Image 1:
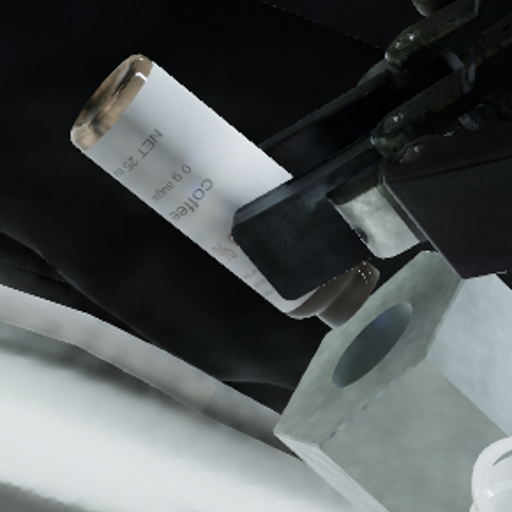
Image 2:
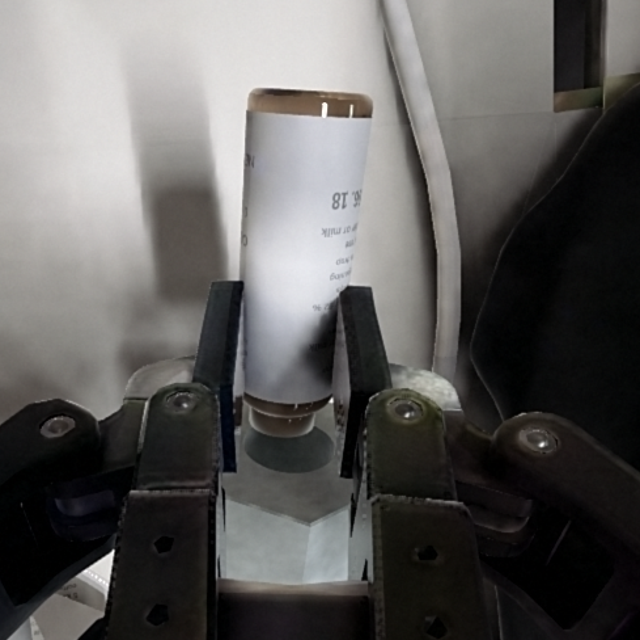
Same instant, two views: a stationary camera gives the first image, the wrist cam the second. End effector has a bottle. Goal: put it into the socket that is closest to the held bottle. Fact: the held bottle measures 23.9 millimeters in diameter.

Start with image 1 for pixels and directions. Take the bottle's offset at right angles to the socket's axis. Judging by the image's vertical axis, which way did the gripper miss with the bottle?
Up

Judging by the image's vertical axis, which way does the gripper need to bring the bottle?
Down

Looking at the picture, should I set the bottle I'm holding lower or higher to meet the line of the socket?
lower

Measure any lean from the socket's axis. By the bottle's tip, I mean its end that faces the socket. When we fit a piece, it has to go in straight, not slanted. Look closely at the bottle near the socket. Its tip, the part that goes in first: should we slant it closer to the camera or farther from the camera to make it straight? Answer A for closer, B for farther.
B

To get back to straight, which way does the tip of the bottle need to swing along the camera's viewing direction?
Away from the camera

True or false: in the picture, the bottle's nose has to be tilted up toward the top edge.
False

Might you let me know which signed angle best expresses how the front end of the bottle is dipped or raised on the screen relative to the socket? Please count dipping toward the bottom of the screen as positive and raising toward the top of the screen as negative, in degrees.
-4°

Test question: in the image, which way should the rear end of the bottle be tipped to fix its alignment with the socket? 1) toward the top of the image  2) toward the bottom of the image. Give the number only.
1

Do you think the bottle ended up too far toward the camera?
Yes

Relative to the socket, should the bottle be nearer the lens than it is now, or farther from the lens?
Farther

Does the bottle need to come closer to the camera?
No.
